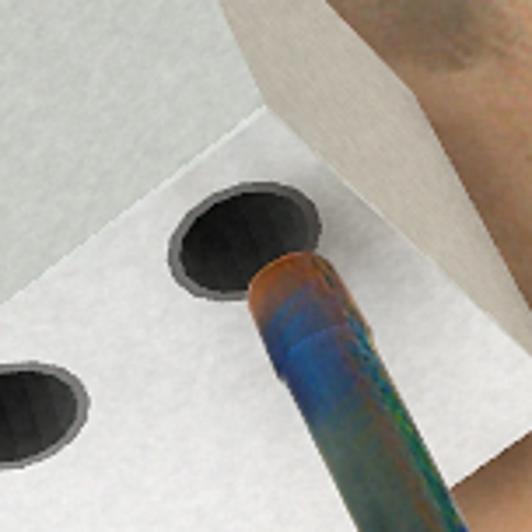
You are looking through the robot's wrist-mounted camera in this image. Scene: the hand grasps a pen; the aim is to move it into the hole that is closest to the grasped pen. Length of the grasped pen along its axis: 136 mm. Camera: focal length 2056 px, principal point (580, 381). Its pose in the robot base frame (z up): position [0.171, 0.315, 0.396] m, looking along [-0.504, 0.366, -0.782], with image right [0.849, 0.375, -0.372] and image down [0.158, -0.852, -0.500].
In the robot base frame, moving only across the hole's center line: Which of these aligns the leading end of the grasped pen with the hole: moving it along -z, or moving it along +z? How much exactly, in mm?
-z, 1.9 mm
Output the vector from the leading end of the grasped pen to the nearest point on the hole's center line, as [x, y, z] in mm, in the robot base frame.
[-1.8, -2.0, -1.9]
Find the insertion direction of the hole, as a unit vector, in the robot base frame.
[-0.74, 0.67, 0.00]
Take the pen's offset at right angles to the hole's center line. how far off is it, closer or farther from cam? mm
closer, 2.5 mm
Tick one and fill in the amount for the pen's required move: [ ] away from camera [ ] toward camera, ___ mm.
Away from camera, 2.5 mm
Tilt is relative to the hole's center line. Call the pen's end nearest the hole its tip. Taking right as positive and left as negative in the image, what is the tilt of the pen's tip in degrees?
-3°
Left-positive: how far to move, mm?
2.1 mm
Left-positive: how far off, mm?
-2.1 mm
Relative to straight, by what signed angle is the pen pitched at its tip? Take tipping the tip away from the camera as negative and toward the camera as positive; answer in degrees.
+15°
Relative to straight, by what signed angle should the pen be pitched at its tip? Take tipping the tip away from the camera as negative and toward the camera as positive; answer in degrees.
-15°
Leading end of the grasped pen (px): (283, 271)
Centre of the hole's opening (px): (245, 243)
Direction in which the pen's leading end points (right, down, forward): [-0.45, -0.80, 0.39]
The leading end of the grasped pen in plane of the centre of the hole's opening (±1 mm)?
No
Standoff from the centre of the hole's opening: 7.6 mm
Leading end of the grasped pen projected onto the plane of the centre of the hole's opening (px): (259, 215)
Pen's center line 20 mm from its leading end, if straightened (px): (355, 437)
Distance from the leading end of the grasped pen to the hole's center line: 3.3 mm
